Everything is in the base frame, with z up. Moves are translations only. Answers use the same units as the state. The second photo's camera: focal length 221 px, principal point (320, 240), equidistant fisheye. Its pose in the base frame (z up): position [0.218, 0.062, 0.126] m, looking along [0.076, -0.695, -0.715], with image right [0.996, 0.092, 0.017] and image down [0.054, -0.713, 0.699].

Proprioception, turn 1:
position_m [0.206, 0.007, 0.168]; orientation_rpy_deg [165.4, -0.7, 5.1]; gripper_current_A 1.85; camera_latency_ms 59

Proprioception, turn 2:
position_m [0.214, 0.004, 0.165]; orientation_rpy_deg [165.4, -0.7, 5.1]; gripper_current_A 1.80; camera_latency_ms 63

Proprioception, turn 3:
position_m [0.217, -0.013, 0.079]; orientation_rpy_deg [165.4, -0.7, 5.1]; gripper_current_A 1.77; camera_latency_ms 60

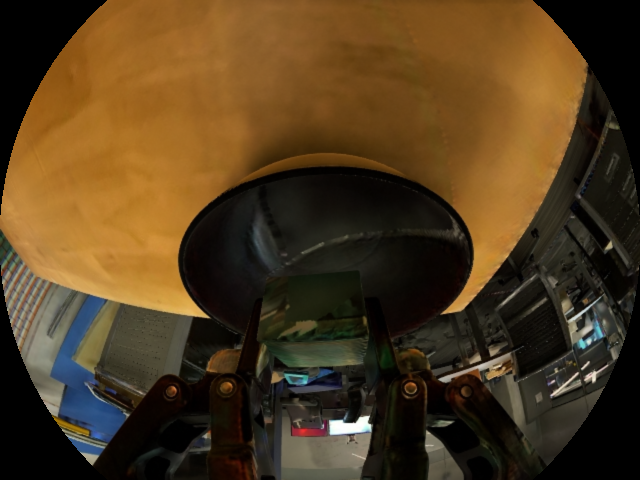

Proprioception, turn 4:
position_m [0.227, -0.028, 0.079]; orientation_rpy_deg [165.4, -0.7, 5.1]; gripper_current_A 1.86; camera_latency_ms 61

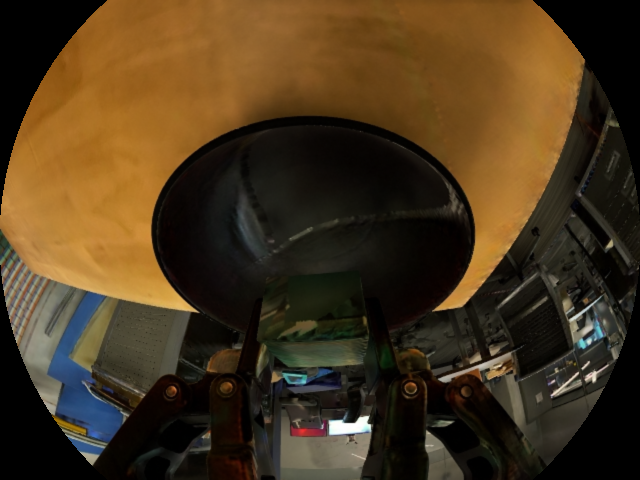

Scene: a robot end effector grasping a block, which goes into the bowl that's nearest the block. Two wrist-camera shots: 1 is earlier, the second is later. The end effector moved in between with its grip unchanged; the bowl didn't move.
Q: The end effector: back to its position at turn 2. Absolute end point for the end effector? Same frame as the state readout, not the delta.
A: [0.214, 0.004, 0.165]
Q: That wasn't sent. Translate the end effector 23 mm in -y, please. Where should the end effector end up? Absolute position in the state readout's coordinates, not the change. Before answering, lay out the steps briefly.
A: Now at [0.227, -0.028, 0.079]
Move by [0.000, -0.023, 0.000]
x: 0.227 + 0.000 = 0.227
y: -0.028 - 0.023 = -0.051
z: 0.079 + 0.000 = 0.079
Final answer: [0.227, -0.051, 0.079]
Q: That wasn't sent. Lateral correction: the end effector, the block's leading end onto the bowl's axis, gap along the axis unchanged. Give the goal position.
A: [0.225, -0.037, 0.079]
